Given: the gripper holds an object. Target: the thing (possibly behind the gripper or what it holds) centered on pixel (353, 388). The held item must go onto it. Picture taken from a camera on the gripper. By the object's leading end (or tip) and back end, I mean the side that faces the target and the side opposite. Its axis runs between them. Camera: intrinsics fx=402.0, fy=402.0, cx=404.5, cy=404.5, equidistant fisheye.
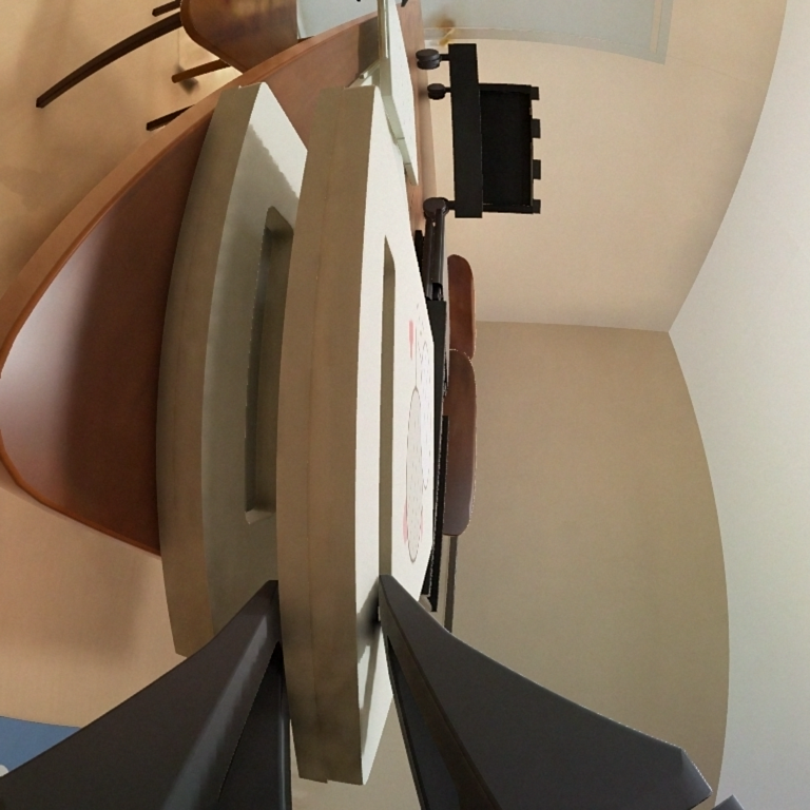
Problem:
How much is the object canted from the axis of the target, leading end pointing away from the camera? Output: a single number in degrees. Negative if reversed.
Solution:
-1
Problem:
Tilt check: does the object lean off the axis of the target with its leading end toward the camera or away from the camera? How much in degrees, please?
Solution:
Toward, 1 degree
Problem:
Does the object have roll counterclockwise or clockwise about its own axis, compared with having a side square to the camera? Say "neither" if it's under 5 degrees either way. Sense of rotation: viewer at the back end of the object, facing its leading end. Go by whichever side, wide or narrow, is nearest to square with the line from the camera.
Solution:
neither
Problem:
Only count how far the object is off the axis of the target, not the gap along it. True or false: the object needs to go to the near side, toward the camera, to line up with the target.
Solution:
False
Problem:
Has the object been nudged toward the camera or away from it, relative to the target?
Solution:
Toward it
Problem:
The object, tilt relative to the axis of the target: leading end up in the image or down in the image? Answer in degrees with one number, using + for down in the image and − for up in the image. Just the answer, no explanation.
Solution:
2
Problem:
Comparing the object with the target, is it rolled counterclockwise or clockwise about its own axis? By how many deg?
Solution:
Clockwise, 4 degrees
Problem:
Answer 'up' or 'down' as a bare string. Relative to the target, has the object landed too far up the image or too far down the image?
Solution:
down
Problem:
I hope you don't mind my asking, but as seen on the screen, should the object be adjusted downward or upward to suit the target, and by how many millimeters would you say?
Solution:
Upward, 26.5 mm
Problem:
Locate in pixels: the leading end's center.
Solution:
(389, 438)
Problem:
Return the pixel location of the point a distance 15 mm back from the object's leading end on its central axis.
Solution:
(418, 438)
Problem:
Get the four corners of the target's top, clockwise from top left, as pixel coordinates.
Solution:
(264, 75), (396, 305), (390, 498), (220, 673)
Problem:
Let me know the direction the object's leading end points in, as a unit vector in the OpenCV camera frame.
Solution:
[-0.99, 0.00, 0.12]
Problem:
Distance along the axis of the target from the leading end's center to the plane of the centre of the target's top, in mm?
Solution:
23.5 mm
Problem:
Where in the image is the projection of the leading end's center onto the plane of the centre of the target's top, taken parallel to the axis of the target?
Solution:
(346, 436)
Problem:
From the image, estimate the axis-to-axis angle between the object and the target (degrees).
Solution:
2 degrees
